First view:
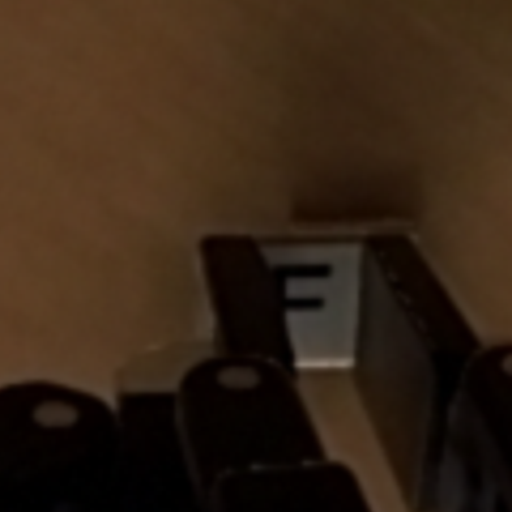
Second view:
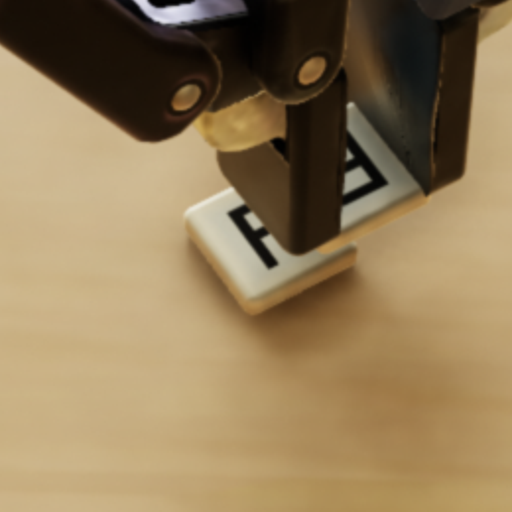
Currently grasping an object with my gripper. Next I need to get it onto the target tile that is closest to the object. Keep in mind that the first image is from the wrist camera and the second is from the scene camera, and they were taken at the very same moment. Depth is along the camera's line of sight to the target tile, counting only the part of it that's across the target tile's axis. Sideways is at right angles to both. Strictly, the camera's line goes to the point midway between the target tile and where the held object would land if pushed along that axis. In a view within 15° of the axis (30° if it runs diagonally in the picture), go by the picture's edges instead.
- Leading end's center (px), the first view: [296, 293]
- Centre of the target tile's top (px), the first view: [354, 290]
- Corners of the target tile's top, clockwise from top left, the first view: [291, 228], [421, 225], [412, 348], [286, 353]
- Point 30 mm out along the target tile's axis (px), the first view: [407, 375]
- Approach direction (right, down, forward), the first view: [-0.04, -0.27, 0.96]
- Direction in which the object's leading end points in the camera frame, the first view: [-0.04, -0.28, 0.96]
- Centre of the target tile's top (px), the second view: [271, 228]
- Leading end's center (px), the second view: [341, 184]
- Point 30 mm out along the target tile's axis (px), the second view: [282, 105]
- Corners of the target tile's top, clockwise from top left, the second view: [179, 209], [291, 153], [363, 248], [250, 306]
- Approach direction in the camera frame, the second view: [-0.05, 0.53, 0.84]
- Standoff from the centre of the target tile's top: 7 mm
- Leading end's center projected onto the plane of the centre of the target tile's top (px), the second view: [338, 211]
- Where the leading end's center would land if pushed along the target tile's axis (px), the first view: [287, 276]
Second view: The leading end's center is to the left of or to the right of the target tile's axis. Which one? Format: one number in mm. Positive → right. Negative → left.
9
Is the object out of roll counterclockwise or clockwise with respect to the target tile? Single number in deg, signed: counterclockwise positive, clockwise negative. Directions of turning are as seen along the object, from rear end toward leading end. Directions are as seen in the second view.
-0.5
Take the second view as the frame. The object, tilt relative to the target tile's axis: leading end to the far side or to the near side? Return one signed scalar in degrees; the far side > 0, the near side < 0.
-0.3
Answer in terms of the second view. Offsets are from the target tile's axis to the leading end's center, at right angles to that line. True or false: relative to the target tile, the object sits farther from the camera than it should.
True
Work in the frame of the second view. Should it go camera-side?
Yes.
